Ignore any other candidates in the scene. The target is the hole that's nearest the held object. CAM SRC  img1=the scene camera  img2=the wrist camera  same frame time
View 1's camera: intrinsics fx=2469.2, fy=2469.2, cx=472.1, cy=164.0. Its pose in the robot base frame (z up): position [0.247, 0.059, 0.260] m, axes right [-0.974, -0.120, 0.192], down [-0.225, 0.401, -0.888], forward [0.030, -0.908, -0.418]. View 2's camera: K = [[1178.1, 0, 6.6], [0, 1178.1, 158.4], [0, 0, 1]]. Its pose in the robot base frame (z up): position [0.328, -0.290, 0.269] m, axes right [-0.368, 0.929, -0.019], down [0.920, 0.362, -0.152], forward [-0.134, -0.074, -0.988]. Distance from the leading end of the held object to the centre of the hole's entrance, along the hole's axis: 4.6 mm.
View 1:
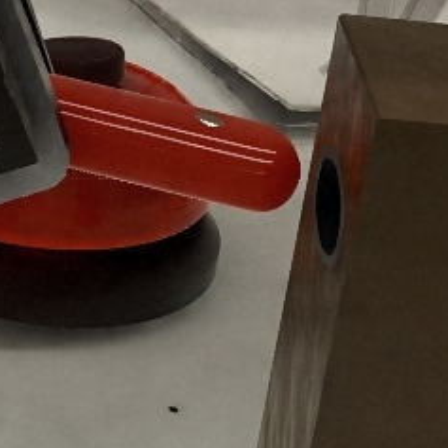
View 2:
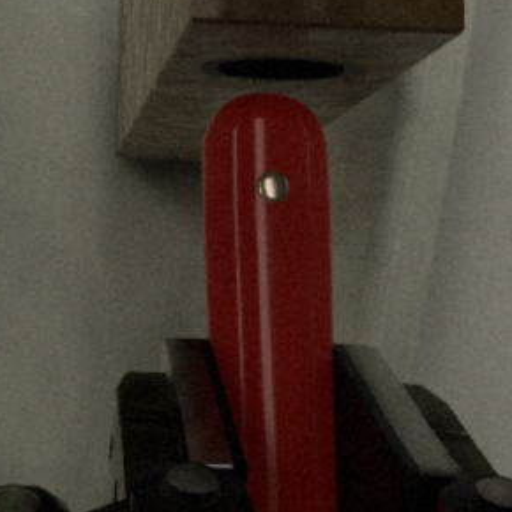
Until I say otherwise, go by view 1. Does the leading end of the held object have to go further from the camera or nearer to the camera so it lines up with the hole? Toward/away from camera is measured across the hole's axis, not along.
nearer
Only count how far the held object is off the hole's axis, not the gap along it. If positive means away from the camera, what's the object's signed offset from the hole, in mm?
+1.4 mm
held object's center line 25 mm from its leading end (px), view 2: [267, 262]
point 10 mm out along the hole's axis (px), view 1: [262, 200]
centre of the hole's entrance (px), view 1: [328, 206]
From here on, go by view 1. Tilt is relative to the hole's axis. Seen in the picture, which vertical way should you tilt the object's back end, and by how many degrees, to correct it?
Down, 8°
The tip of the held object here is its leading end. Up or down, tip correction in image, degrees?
Up 8°
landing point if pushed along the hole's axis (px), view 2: [263, 64]
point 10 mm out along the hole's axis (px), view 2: [279, 135]
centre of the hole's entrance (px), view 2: [280, 69]
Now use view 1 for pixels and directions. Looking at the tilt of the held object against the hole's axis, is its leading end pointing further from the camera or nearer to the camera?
further
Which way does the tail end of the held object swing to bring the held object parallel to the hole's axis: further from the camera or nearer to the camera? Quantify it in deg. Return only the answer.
further, 5 degrees
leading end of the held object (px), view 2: [262, 95]
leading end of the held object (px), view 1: [297, 176]
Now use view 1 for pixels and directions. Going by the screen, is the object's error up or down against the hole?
The error is up on the screen.
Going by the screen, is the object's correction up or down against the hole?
The correction is down on the screen.
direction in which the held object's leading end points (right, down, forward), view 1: [0.91, 0.22, 0.34]
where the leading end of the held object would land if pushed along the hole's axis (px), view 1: [328, 179]
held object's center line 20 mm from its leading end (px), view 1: [169, 146]
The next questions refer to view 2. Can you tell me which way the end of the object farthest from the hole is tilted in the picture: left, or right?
Right
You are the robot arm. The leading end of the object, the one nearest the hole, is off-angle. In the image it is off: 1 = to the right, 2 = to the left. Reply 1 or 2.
2
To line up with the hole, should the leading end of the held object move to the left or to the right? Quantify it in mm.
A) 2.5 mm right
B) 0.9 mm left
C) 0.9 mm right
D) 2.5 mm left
A
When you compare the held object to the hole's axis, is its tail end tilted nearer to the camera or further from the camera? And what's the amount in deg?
nearer, 9 degrees
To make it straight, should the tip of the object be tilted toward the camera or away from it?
The tip should be tilted 9° toward the camera.
